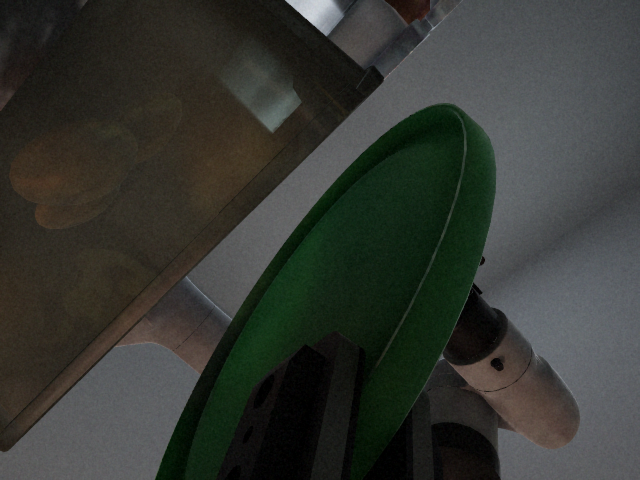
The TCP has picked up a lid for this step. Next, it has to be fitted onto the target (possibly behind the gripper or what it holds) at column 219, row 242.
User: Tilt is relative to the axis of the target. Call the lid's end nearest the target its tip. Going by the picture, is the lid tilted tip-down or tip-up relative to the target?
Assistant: tip-down
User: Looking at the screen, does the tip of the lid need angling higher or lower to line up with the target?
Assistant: Higher
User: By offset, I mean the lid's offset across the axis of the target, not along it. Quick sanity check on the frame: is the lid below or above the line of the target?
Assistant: Above
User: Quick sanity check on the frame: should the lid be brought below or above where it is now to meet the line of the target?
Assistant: Below
